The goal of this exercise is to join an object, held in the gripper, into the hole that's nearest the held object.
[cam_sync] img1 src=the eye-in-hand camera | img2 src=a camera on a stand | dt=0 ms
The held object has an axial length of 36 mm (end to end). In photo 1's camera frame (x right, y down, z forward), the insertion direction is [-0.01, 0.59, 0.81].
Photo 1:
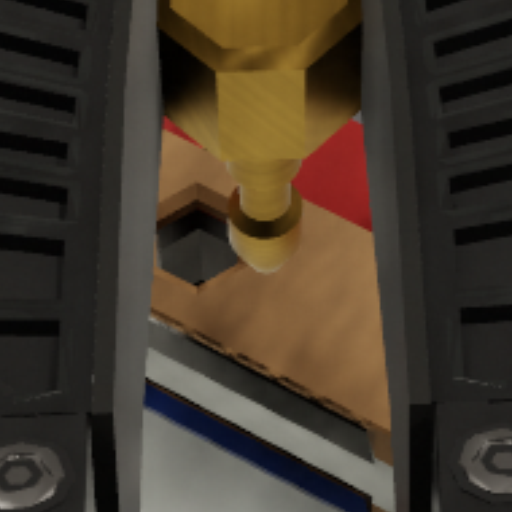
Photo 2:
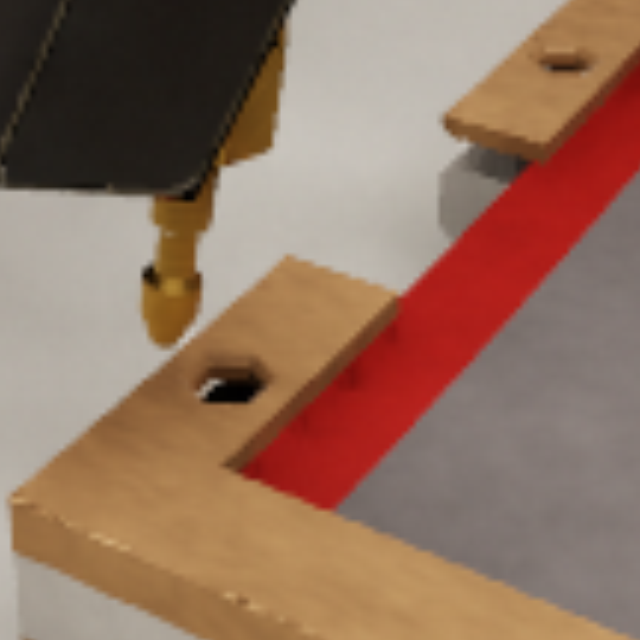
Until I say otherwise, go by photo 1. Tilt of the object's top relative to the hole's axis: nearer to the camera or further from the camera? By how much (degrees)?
9° further
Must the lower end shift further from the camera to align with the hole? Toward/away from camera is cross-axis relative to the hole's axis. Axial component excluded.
Yes
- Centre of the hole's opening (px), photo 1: (196, 237)
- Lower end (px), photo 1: (266, 261)
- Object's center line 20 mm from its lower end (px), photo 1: (262, 114)
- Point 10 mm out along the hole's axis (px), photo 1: (192, 186)
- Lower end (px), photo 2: (163, 343)
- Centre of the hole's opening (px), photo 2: (228, 378)
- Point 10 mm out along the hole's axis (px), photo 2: (226, 295)
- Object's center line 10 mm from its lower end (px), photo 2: (175, 257)
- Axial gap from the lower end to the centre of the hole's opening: 8.2 mm
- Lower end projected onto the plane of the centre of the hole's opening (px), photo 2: (166, 410)
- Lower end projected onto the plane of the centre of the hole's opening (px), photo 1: (267, 301)
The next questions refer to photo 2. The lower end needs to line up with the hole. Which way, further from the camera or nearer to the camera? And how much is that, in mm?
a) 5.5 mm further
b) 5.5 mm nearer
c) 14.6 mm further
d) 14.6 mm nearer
a
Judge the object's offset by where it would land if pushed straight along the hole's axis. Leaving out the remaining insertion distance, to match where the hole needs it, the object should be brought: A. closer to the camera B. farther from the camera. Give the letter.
B
